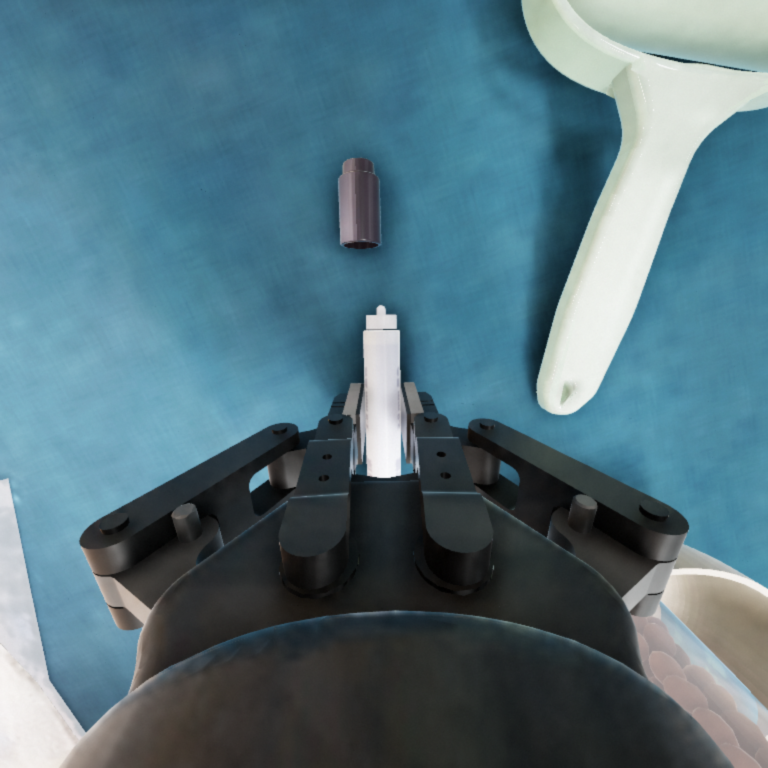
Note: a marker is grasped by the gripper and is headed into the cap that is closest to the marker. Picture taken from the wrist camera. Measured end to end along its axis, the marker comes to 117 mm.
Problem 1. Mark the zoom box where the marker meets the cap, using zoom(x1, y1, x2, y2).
zoom(270, 170, 500, 400)
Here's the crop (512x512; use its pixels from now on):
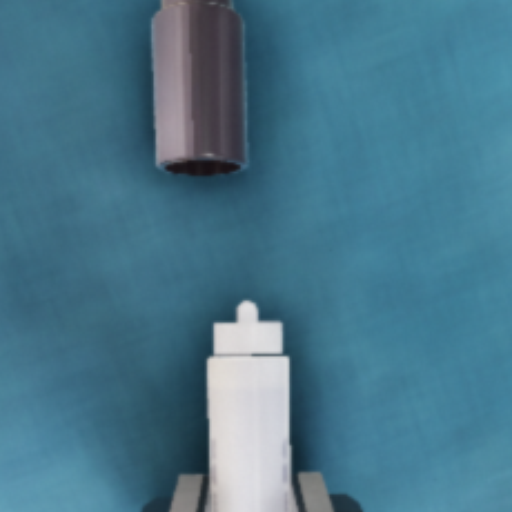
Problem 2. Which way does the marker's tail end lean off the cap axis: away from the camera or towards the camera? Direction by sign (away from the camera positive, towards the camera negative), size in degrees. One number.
-2
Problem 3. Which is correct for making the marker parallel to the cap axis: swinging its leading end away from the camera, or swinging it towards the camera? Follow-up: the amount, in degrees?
2° towards
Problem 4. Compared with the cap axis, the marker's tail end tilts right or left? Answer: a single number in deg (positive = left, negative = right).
0
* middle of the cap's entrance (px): (202, 167)
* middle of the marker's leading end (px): (247, 301)
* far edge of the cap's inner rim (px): (204, 175)
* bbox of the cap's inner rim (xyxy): [164, 159, 241, 174]
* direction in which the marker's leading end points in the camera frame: [-0.02, -0.98, -0.17]
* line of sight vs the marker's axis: 86°
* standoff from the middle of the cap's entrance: 2.59 cm
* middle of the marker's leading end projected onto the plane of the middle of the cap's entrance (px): (244, 165)
